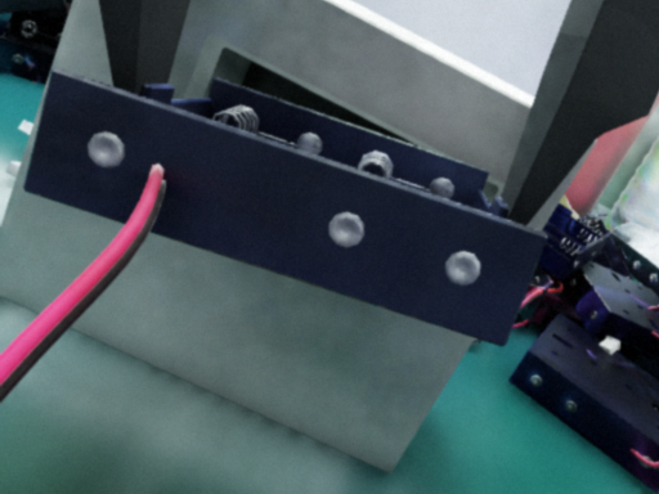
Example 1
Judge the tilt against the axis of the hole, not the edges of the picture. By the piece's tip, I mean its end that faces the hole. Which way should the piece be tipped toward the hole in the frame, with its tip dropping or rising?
rising

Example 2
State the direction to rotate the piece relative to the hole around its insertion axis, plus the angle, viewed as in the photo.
clockwise, 8°

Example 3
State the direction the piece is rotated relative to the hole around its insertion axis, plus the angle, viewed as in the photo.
counterclockwise, 8°

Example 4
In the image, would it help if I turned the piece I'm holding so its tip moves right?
Yes

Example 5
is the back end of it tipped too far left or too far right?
right

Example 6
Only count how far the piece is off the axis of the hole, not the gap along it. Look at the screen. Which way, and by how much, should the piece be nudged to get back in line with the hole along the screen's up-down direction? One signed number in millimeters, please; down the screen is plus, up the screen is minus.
+0.9 mm

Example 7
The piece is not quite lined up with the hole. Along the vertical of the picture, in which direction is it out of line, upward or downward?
Upward
